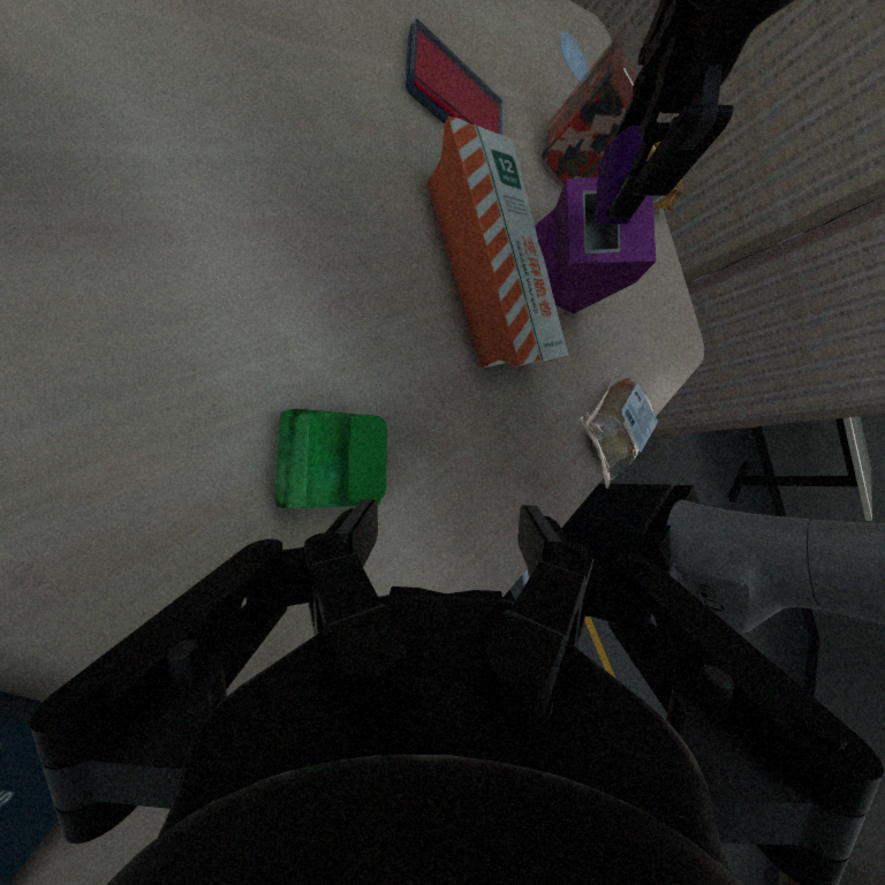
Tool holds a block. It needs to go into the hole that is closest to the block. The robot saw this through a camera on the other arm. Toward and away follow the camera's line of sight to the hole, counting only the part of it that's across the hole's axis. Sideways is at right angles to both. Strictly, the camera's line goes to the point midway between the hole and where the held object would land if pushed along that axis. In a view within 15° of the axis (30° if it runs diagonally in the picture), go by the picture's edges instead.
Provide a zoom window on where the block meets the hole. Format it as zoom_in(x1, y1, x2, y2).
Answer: zoom_in(530, 110, 720, 300)
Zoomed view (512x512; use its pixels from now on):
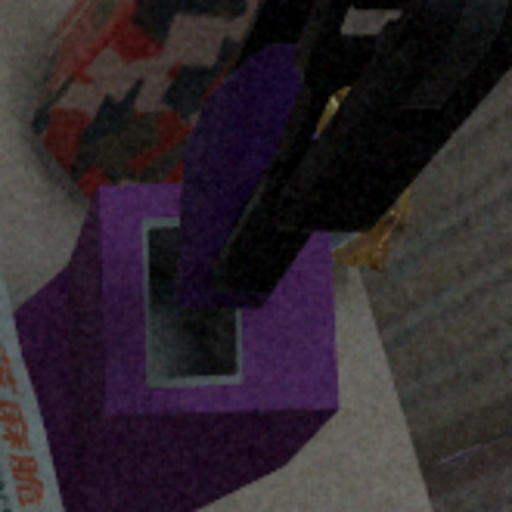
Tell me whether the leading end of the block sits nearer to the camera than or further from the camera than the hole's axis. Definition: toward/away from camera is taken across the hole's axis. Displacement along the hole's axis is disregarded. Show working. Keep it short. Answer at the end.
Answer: Leading end at (222, 230), hole at (192, 300)
Gap along the axis ≈ 33.6 mm
Pushed straight in, it lands at (180, 305)
Its miss has a component of 9.6 px nearer to the camera
Scale that way ≈ 2.37 px/mm
Offset = 9.6 / 2.37 = 4.1 mm
=> Nearer
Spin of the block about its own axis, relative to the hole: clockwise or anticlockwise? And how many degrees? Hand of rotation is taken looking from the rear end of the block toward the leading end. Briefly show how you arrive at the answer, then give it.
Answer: Across its leading end, its midline runs from (177, 230) to (267, 231)
Matched to the hole, that would run from (177, 233) to (267, 227)
So it's rolled about 5° clockwise
=> Clockwise, 5°
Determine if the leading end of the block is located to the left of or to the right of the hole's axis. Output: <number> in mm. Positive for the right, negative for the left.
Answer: -3.3
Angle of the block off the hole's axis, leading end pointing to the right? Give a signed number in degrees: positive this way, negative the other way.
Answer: 2
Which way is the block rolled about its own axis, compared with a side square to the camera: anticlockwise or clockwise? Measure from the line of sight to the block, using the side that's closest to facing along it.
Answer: Anticlockwise
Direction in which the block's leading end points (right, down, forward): [0.08, 0.09, 0.99]
